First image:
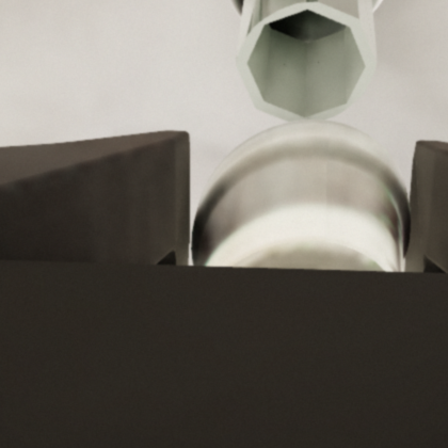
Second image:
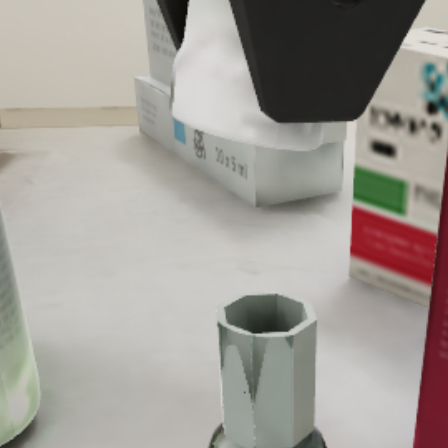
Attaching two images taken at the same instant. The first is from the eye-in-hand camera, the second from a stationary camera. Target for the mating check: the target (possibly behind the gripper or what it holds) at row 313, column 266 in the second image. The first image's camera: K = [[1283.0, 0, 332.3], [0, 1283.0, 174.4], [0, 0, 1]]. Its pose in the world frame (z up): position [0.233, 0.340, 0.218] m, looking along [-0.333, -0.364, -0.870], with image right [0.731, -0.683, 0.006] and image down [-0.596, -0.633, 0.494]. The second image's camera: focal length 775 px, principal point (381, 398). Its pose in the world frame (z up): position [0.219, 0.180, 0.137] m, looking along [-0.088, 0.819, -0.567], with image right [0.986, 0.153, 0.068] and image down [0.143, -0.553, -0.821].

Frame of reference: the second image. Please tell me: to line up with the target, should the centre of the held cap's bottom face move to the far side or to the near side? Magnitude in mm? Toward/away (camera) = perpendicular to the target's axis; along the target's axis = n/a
far side, 1.2 mm
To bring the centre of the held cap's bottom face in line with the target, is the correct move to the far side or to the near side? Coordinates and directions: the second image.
far side
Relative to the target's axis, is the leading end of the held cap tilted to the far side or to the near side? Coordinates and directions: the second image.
near side
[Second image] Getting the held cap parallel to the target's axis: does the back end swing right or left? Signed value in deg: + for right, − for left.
-9
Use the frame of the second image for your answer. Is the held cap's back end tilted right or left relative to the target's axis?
right
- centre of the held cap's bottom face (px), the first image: (301, 212)
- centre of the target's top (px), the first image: (306, 64)
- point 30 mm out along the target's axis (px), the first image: (303, 186)
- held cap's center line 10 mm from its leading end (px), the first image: (300, 249)
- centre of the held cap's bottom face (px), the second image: (246, 130)
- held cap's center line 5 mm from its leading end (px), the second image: (250, 94)
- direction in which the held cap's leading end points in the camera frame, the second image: [-0.22, 0.86, 0.46]
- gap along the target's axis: 30.8 mm
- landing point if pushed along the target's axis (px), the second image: (251, 316)
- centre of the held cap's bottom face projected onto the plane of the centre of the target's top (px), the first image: (305, 84)
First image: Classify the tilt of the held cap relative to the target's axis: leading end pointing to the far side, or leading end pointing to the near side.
far side
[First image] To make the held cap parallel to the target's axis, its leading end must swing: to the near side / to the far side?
near side
